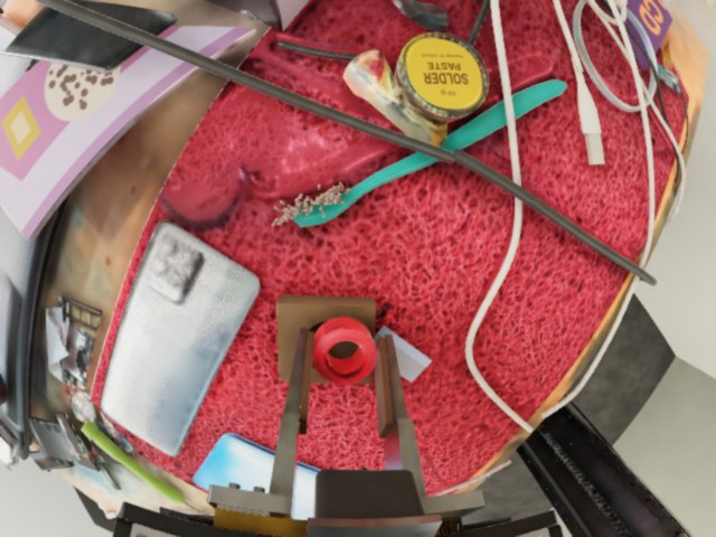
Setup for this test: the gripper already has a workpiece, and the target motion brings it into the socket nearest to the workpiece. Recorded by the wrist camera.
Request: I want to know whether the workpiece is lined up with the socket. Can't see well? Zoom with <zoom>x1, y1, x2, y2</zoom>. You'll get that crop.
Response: <zoom>290, 260, 440, 410</zoom>
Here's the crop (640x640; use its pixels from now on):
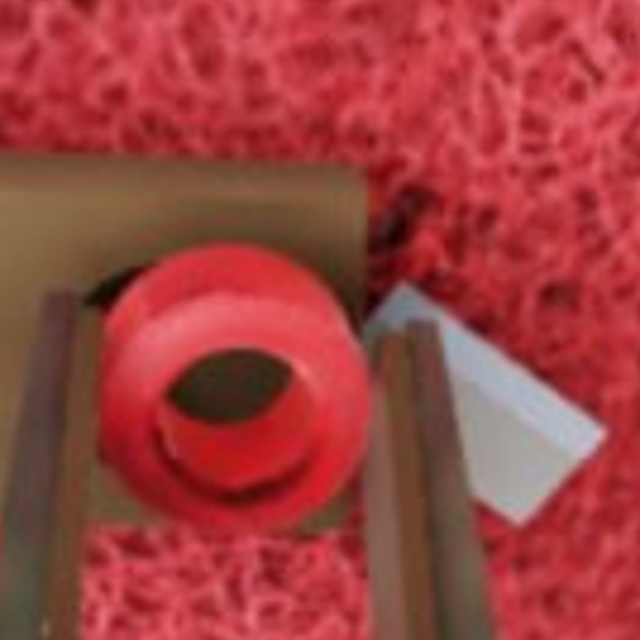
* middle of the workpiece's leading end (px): (224, 363)
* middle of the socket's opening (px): (177, 379)
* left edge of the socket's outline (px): (51, 375)
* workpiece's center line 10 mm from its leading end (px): (232, 399)
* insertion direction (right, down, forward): [-0.06, -0.21, 0.98]
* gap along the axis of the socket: 5 mm
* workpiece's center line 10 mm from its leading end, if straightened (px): (225, 400)
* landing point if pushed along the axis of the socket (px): (224, 346)
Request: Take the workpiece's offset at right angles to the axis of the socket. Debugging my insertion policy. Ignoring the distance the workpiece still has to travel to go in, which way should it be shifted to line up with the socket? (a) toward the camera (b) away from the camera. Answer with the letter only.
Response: b
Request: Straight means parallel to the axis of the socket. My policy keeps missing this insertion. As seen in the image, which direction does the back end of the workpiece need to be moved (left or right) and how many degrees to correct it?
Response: Left, 4.9 degrees
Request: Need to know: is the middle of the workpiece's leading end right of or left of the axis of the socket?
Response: right
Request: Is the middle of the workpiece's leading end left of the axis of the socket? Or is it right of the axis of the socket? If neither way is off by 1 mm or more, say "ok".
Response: right
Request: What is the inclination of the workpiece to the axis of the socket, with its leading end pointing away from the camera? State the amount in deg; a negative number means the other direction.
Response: 0.8
